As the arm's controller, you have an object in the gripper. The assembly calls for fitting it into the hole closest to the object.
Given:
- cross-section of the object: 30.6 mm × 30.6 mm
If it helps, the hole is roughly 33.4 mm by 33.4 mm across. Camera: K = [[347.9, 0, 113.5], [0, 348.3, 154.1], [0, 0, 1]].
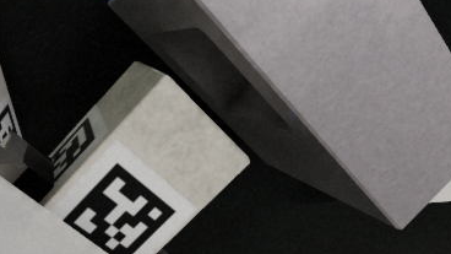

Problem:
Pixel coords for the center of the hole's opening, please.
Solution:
x=214, y=78

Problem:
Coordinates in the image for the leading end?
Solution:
x=188, y=105

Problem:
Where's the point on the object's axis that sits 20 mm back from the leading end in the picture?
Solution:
x=135, y=161

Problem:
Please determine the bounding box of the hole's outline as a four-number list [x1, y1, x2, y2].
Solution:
[148, 26, 296, 133]

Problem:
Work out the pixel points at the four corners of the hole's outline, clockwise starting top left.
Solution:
x=148, y=34, x=199, y=26, x=296, y=133, x=223, y=109

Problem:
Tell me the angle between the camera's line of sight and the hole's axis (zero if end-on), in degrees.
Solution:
75.6°

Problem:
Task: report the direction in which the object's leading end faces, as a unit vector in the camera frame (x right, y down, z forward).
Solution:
[0.68, -0.72, -0.16]

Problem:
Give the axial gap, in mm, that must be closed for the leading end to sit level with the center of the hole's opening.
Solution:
9.1 mm

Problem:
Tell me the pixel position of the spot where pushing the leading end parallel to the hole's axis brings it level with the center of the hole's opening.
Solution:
x=212, y=78

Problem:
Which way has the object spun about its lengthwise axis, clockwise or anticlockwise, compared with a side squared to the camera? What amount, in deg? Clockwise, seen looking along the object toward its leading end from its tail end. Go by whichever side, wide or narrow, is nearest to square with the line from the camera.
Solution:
clockwise, 24.0°

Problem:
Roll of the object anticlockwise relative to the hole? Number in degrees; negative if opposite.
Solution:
-0.8

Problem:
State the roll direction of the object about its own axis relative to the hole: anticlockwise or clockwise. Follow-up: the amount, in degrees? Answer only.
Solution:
clockwise, 0.8°

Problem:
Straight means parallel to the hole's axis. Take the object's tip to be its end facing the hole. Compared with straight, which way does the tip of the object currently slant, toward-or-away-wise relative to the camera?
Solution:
Toward the camera

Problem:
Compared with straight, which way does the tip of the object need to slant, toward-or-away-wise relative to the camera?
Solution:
Away from the camera

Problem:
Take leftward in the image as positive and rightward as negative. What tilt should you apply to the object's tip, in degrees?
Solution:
2.7°

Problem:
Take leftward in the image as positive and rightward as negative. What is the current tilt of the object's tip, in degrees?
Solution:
-2.7°

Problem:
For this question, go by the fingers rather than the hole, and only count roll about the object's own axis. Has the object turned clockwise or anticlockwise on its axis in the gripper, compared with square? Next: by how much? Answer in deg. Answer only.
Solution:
clockwise, 0.9°

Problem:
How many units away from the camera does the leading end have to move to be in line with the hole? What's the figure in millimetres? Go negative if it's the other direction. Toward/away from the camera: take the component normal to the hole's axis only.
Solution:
-0.5

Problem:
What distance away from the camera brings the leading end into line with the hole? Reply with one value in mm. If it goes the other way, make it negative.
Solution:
-0.5

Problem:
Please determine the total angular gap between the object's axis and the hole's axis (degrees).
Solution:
4.8°
